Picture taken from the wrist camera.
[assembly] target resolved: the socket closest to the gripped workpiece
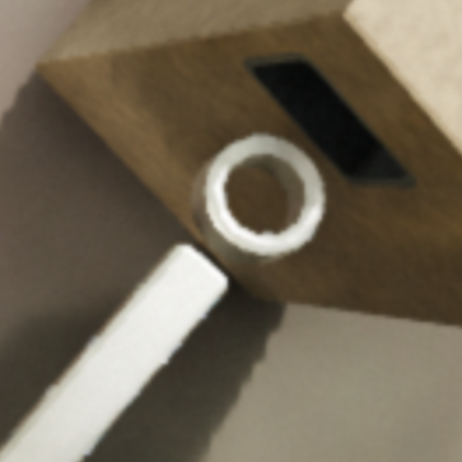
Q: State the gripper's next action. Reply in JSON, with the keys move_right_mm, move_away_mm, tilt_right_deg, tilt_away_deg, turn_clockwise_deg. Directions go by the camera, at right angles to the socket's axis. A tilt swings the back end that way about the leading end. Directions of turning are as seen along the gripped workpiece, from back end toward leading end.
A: {"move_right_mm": 0.6, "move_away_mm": -0.4, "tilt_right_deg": 1, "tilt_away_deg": -1, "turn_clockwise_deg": 20}
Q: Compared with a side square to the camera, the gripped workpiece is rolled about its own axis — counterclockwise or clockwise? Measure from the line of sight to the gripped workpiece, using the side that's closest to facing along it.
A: Clockwise
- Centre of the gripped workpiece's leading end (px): [295, 155]
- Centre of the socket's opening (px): [328, 122]
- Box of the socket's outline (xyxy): [247, 59, 412, 179]
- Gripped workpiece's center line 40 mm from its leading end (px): [84, 401]
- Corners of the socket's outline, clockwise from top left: [247, 66], [306, 59], [412, 179], [348, 179]
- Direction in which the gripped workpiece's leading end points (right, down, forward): [0.66, -0.73, 0.16]
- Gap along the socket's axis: 5.9 mm
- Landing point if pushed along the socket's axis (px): [323, 120]
